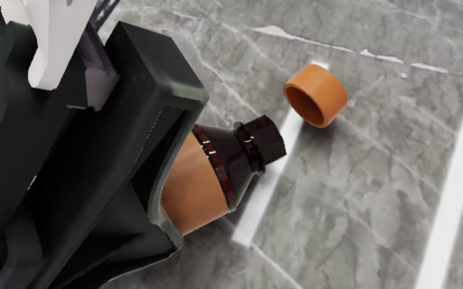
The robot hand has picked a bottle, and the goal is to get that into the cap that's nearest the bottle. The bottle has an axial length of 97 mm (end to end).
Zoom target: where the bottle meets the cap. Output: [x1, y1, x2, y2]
[110, 9, 390, 289]
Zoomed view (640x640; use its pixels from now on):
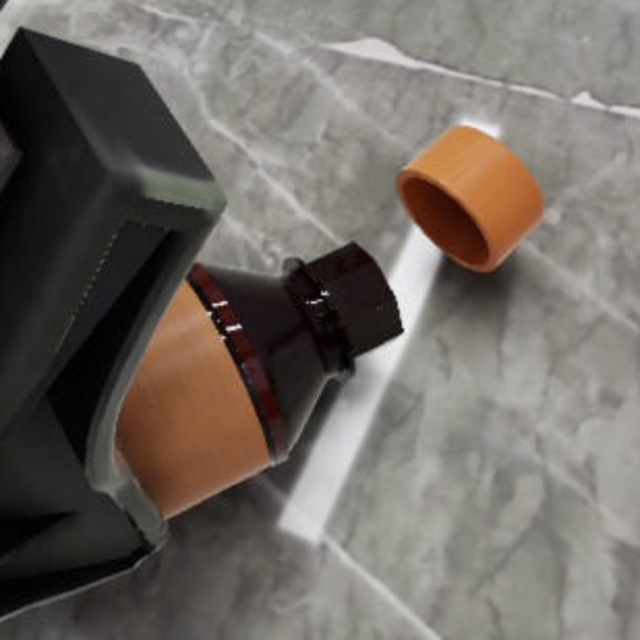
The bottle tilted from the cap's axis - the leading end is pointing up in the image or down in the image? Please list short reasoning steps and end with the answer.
Leading end at (374,291)
50 mm back along its center line: (154,398)
If it were straight, that would be at (197,460)
The difference has a component of 74.1 px up in the image
At about 5.1 px/mm, that's 74.1 / 5.1 = 14.5 mm
Its back end leans asin(14.5 / 50) = 17° that way, so its leading end points down in the image
=> Down
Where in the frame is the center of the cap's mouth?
(444,221)
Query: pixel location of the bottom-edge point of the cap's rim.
(486,264)
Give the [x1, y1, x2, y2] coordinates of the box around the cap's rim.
[402, 176, 489, 265]
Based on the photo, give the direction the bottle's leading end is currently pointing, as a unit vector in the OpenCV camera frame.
[0.88, -0.42, 0.22]
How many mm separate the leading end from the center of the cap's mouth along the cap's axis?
20.9 mm
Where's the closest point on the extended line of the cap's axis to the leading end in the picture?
(374,288)
